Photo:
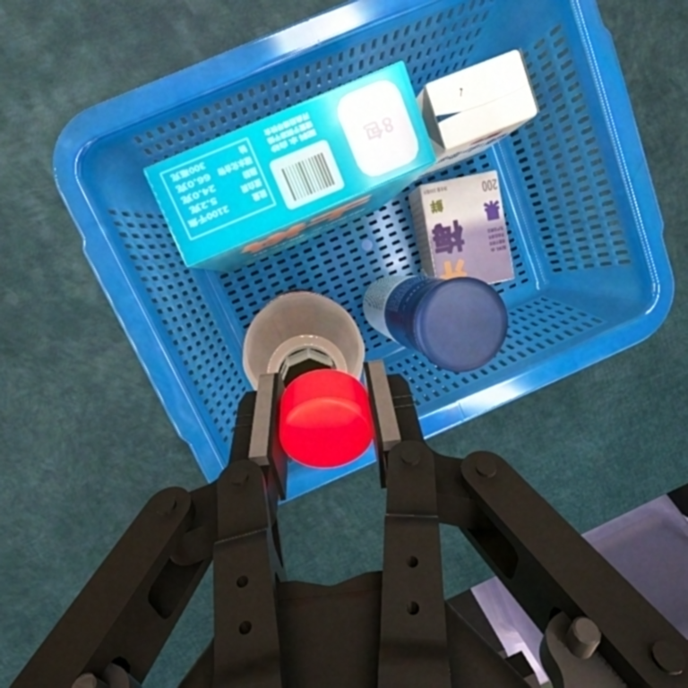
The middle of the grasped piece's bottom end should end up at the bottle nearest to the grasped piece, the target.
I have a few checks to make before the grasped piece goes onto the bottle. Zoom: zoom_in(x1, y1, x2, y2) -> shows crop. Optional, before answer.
zoom_in(240, 300, 410, 470)
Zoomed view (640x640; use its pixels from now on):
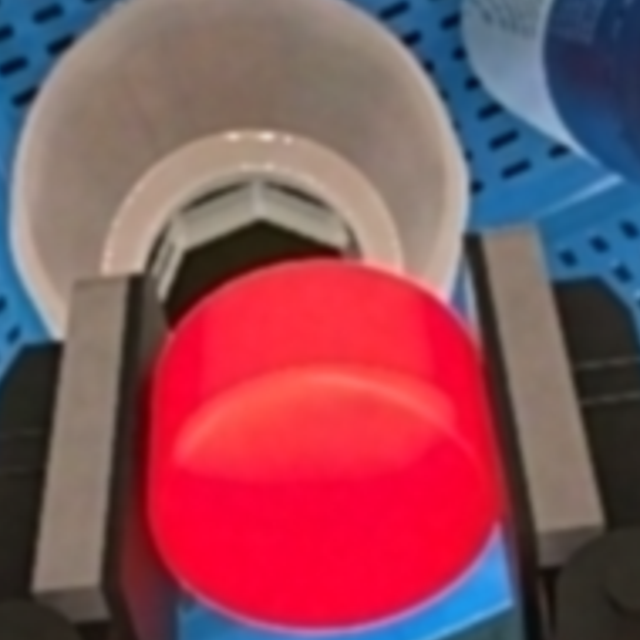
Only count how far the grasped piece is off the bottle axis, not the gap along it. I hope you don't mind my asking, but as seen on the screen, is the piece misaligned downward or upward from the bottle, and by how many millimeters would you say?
Downward, 2.2 mm
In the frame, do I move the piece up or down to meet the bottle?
up
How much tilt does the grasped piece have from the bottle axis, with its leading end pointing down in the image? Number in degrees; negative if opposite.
-25.1
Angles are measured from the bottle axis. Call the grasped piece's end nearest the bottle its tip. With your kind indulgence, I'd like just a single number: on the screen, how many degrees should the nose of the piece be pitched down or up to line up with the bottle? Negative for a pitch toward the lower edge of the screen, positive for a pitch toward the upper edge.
-25.1°
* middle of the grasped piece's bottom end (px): x=318, y=384
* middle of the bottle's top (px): x=262, y=324
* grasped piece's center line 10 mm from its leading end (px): x=324, y=461
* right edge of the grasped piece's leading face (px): x=480, y=382
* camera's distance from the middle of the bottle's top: 17.2 cm
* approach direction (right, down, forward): [-0.11, -0.14, 0.98]
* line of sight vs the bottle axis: 13.5°
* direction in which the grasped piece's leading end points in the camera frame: [-0.08, -0.55, 0.83]
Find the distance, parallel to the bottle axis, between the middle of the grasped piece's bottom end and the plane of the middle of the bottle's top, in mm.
Can't tell exactly when looking along the axis: roughly 12 to 30 mm. A look from the side would settle it.
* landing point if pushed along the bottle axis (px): x=308, y=345
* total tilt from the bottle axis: 25.1°
